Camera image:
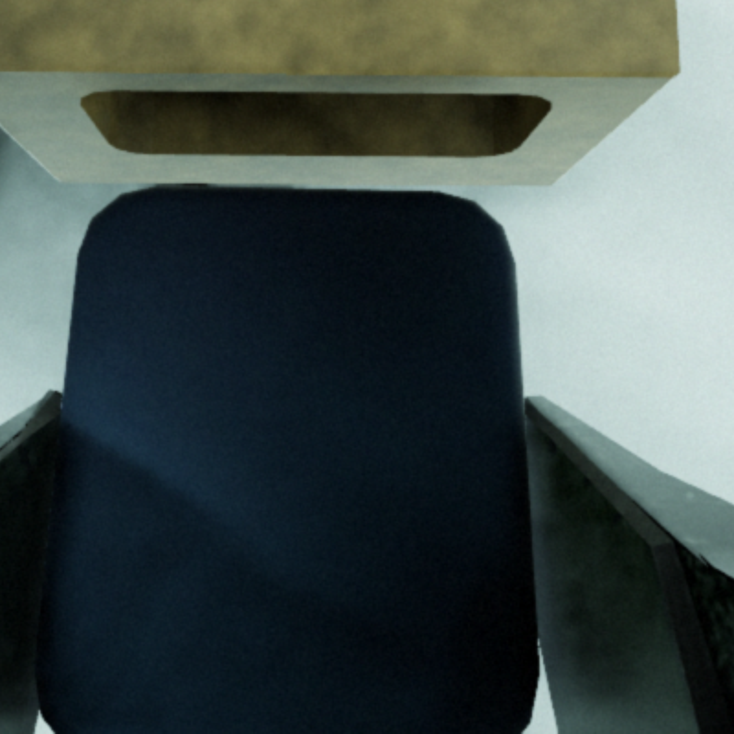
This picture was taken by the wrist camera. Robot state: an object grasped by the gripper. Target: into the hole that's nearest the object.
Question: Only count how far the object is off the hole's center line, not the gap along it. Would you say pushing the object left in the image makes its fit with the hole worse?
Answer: Yes

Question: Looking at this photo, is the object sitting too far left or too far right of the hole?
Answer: It's sitting too far left.

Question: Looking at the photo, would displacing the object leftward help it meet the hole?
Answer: No

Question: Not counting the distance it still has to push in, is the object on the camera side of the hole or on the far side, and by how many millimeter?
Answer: On the far side, 8.3 mm.

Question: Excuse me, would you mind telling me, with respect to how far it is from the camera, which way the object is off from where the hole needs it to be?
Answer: Too far from the camera

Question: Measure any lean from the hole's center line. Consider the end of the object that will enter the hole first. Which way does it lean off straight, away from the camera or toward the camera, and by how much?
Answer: Away from the camera, 10.8°

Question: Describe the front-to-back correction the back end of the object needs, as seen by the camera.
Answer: Leaning away from the camera

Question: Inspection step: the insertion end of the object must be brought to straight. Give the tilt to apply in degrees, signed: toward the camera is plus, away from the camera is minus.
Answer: 10.8°
